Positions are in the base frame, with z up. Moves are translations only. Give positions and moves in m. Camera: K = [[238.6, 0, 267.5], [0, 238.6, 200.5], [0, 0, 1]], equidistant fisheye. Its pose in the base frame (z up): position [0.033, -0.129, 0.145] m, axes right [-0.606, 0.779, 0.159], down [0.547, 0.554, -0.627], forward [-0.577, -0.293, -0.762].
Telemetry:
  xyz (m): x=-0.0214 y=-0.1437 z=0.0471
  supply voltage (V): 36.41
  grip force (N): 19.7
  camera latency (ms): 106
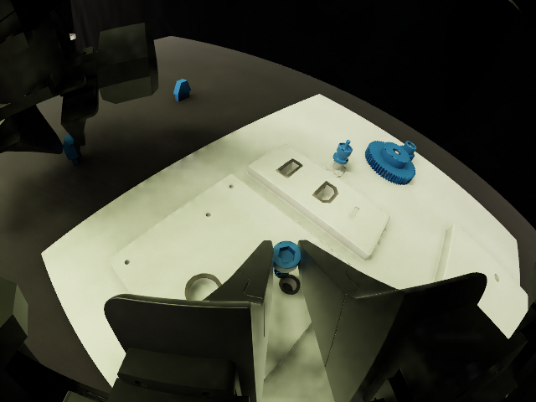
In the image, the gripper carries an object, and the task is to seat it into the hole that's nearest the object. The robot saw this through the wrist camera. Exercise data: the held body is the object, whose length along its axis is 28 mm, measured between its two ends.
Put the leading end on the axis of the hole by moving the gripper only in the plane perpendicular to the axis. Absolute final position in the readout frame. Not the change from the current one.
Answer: x=-0.0235 y=-0.1359 z=0.0471
